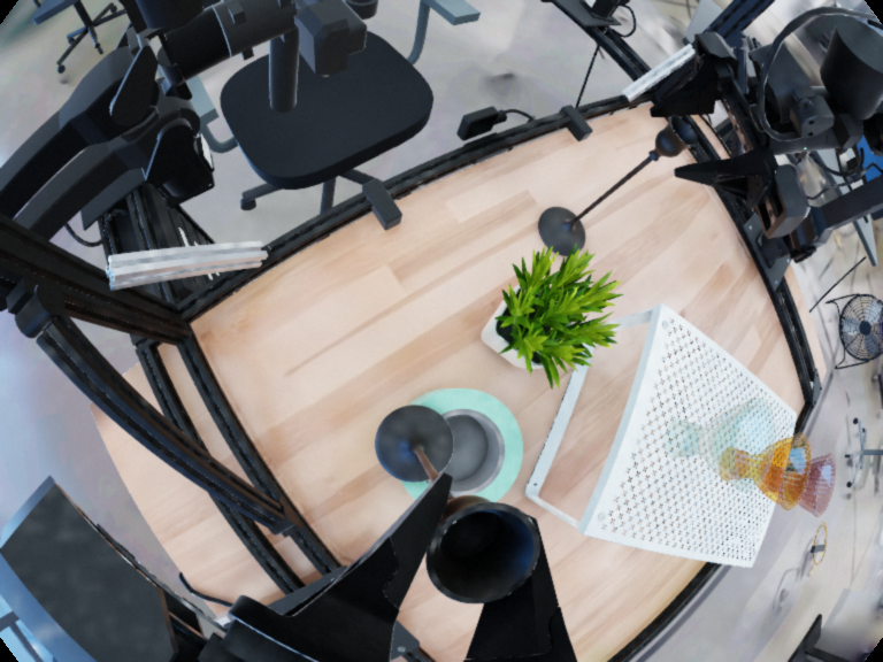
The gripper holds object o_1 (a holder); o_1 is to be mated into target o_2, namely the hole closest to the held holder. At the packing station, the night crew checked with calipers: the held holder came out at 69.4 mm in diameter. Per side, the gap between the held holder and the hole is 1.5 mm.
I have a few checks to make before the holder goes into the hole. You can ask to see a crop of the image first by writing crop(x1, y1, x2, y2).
crop(240, 320, 540, 620)
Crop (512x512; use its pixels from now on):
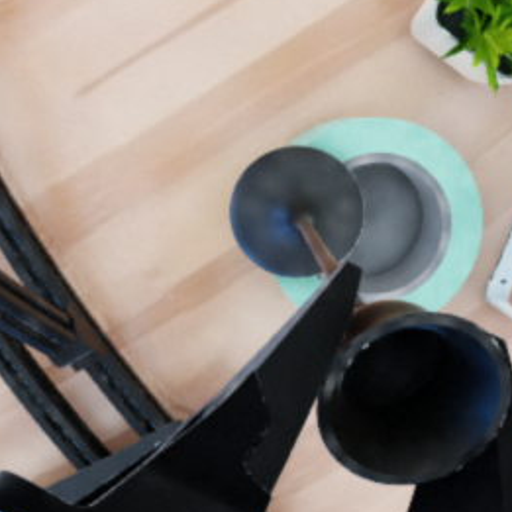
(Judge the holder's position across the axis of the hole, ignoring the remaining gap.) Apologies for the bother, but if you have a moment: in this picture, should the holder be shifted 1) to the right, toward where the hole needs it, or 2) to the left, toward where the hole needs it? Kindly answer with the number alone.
1
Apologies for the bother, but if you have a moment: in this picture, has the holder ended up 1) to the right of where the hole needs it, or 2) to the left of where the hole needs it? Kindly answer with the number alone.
2
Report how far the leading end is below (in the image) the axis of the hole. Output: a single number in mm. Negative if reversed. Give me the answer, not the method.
-11.0
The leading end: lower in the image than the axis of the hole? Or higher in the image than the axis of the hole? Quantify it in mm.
Higher, 11.0 mm
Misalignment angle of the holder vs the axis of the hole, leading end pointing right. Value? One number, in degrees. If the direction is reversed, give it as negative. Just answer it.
2
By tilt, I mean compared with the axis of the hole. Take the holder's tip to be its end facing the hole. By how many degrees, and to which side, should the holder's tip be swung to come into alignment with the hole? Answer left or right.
2 degrees, left
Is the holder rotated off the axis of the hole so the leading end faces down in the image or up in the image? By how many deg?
0°
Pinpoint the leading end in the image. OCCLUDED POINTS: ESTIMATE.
(297, 212)
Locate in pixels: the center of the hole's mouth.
(378, 229)
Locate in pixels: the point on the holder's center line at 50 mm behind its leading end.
(306, 228)
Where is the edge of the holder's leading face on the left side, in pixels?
(229, 211)
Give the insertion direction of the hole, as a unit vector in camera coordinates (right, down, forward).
[-0.18, 0.15, 0.97]
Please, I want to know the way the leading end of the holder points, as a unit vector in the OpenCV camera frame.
[-0.16, 0.16, 0.98]
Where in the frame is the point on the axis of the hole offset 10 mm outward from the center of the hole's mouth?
(382, 232)
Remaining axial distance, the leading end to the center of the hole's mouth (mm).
Can't tell exactly at this size: about 0 to 11 mm. A closer look would help.
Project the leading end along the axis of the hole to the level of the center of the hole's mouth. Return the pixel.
(296, 211)
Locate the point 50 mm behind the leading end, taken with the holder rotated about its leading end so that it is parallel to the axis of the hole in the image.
(310, 228)
